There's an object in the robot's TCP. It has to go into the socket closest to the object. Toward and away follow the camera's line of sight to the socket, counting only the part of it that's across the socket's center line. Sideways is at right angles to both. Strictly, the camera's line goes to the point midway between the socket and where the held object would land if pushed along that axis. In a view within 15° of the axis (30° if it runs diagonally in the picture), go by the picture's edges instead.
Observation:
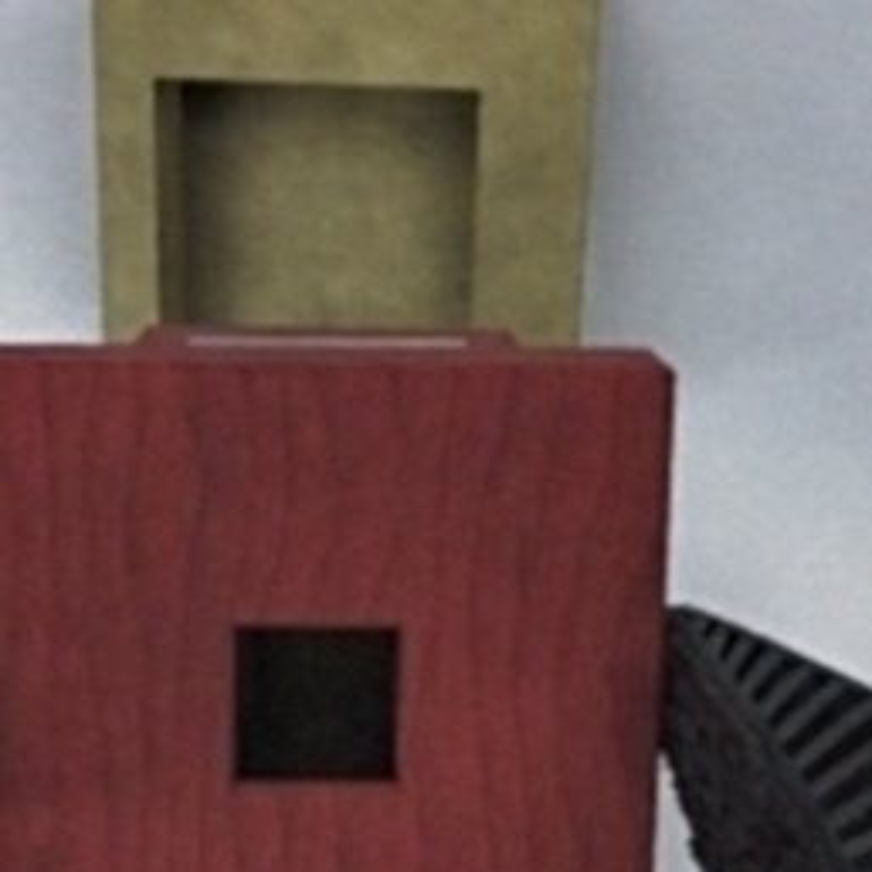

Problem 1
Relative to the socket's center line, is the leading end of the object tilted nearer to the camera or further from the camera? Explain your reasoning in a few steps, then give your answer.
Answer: If it were straight, the object would be seen about 26° from end-on
It's seen about 17° from end-on
Its tail end leans 26 - 17 = 9° nearer to the camera, so its leading end points further from the camera
Answer: Further
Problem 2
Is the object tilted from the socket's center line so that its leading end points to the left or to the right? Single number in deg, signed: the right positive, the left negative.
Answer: -4
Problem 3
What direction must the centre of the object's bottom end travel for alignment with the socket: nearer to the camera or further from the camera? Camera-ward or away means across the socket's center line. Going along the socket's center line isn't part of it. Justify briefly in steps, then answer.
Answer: Leading end at (327, 504), socket at (312, 244)
Gap along the axis ≈ 41.2 mm
Pushed straight in, it lands at (364, 410)
Its miss has a component of 121.7 px further from the camera
Scale that way ≈ 5.38 px/mm
Offset = 121.7 / 5.38 = 22.6 mm
Answer: Nearer
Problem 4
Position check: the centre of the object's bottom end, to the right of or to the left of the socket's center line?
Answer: Right
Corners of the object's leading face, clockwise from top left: (143, 325), (512, 328), (503, 676), (148, 675)
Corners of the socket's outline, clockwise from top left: (152, 76), (480, 88), (467, 406), (159, 387)
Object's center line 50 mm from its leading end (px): (319, 636)
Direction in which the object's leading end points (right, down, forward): [-0.02, -0.14, 0.99]
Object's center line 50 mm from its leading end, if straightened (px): (257, 683)
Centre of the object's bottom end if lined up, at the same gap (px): (264, 308)
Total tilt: 11 deg
